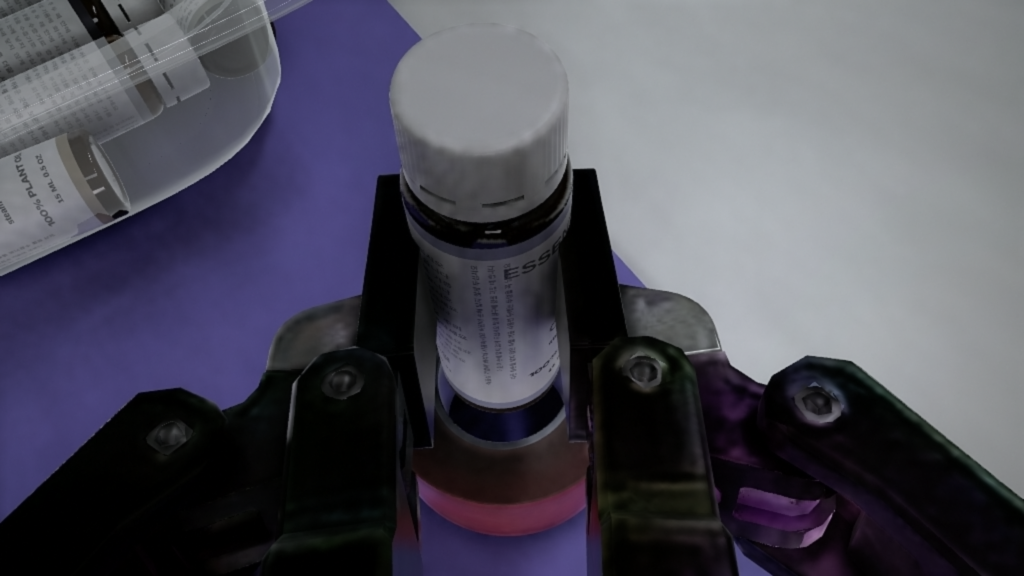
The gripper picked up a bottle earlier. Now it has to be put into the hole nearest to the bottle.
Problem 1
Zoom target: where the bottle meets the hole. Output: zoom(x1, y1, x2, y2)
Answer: zoom(180, 0, 740, 560)
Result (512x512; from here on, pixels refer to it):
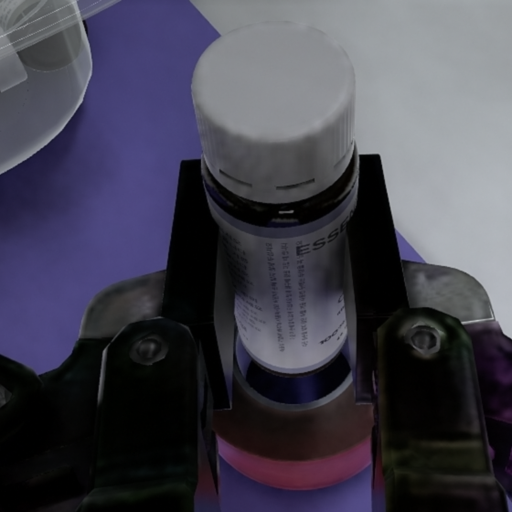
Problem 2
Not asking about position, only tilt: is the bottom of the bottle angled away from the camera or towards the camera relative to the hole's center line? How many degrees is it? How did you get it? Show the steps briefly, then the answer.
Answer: If it were straight, the bottle would be seen about 24° from end-on
It's seen about 25° from end-on
Its rear end leans 25 - 24 = 1° away from the camera, so its bottom points towards the camera
Answer: Towards, 1°
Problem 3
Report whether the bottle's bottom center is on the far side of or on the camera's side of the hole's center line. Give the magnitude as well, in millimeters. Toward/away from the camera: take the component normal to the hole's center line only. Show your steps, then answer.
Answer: Bottom at [294, 329], hole at [296, 344]
Gap along the axis ≈ 1.5 mm
Pushed straight in, it lands at [294, 332]
Its miss has a component of 12.3 px away from the camera
Scale that way ≈ 4.21 px/mm
Offset = 12.3 / 4.21 = 2.9 mm
Answer: Far side, 2.9 mm
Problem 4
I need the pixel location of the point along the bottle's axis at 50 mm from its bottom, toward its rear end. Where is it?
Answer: [283, 196]
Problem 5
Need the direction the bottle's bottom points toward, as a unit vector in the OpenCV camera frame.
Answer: [0.02, 0.50, 0.87]
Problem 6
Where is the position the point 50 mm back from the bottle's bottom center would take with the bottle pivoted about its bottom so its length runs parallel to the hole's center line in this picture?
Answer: [283, 199]
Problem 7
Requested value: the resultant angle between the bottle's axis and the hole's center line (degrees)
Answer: 1°
